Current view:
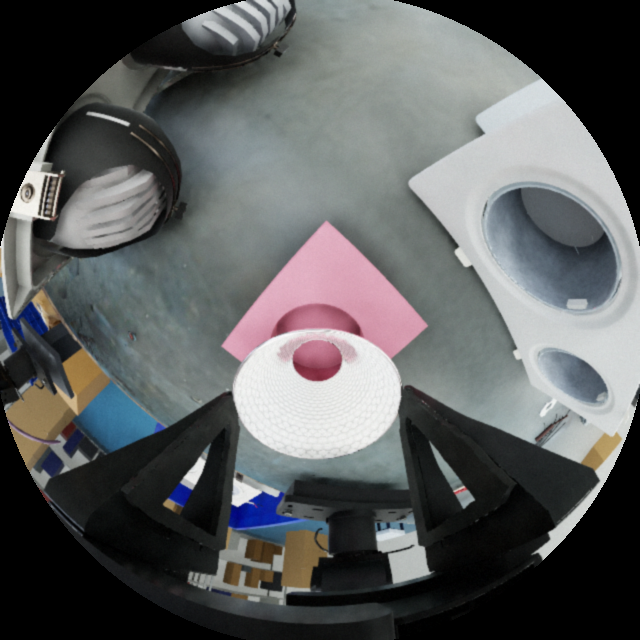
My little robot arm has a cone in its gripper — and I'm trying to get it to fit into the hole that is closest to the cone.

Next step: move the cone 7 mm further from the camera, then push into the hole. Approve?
Not yet. That move goes the wrong way. Swing the cone's tail end 3.6° further from the camera, pivoting on its leading end. Move the cone 7 mm nearer to the camera. Then slide it straight in.
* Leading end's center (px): [317, 361]
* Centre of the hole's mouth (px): [317, 348]
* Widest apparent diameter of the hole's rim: 94 px
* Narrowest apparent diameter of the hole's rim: 81 px
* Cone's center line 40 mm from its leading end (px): [317, 408]
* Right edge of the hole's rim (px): [364, 351]
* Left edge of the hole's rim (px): [270, 345]
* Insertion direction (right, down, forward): [0.02, -0.40, 0.92]
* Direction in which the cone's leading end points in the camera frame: [-0.01, -0.34, 0.94]
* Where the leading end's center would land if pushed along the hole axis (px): [317, 358]
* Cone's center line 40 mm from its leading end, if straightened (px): [314, 412]
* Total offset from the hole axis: 7 mm
